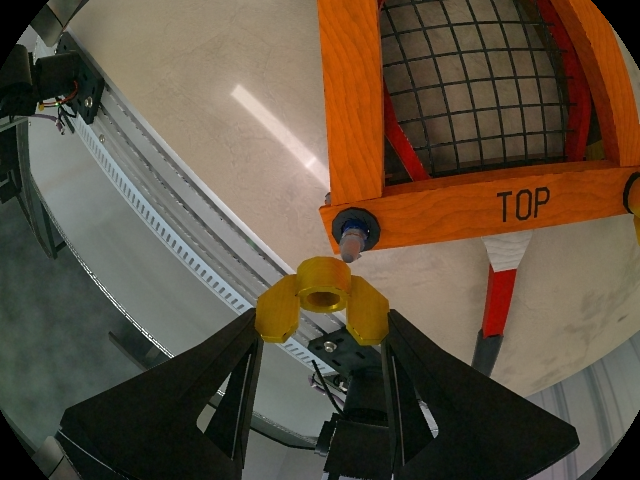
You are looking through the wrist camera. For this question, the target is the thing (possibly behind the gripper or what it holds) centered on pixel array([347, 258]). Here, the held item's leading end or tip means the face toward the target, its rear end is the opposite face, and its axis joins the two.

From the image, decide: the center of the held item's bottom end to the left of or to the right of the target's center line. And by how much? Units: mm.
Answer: left, 8 mm
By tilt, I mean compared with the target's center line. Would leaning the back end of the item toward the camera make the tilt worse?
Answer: No
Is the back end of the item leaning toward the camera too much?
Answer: No
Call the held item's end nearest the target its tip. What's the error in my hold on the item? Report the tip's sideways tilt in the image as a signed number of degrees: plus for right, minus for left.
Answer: -16.4°
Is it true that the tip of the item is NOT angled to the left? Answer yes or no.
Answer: no
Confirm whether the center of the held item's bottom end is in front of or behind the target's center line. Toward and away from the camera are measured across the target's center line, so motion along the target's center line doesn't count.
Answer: behind
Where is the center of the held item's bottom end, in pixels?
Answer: (323, 271)
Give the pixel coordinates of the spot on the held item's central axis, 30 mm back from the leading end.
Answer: (322, 340)
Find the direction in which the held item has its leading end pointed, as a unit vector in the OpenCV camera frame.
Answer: [0.03, -0.74, 0.67]
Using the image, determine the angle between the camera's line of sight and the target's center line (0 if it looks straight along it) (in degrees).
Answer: 37.1°
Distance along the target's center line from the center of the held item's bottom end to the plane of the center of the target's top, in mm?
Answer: 11 mm
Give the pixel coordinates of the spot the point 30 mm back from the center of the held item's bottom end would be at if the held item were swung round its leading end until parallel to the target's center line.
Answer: (301, 326)
